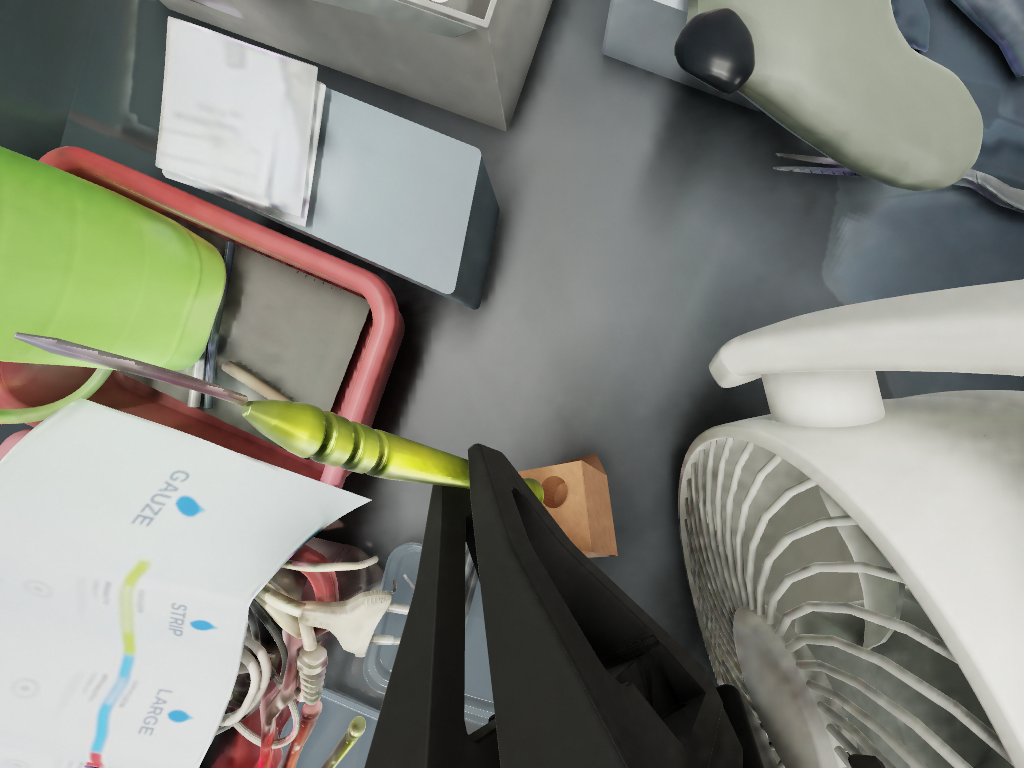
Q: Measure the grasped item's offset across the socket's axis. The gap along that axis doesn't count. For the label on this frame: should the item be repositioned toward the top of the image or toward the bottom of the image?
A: Top
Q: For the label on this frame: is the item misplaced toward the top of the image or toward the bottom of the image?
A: Bottom
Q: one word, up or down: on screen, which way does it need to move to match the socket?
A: up
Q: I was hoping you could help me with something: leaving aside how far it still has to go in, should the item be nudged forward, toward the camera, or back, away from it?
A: forward
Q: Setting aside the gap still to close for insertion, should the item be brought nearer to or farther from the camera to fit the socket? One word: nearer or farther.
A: nearer
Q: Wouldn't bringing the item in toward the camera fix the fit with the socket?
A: Yes
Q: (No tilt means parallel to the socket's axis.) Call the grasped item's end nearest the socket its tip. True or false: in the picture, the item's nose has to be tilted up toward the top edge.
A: False
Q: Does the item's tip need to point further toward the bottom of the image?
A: Yes
